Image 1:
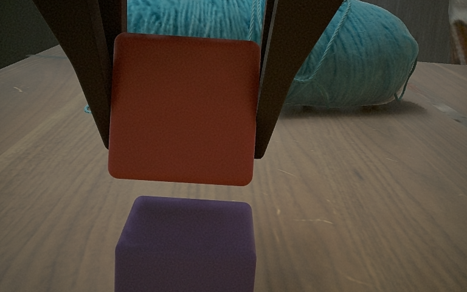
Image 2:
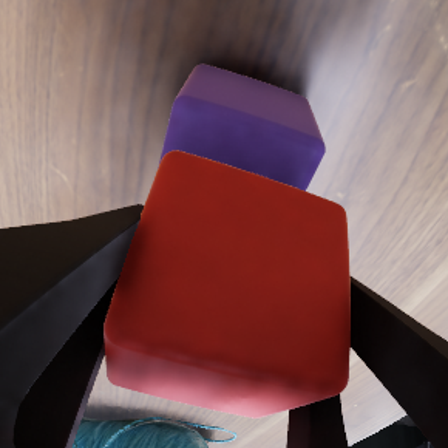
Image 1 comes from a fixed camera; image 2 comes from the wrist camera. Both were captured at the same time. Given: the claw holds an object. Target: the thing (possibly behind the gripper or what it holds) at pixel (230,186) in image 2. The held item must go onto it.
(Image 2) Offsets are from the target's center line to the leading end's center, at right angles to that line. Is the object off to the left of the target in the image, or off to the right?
It's off to the right.
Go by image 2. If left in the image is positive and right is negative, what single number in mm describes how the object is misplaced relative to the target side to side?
-2.3 mm
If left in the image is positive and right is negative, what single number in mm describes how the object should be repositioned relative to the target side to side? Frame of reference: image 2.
+2.3 mm
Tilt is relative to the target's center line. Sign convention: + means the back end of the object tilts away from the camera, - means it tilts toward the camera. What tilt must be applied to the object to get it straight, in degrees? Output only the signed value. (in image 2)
-14
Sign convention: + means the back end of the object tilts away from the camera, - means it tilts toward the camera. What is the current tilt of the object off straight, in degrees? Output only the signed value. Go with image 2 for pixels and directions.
+14
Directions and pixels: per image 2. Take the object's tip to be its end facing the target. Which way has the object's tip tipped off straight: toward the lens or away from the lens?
Toward the lens, by 14°.
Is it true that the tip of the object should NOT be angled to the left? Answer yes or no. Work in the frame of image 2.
no
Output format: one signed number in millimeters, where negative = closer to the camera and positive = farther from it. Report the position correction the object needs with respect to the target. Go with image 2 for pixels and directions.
-2.7
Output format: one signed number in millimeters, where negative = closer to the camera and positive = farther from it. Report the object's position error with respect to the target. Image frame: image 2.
2.7
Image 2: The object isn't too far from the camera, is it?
Yes, it is.
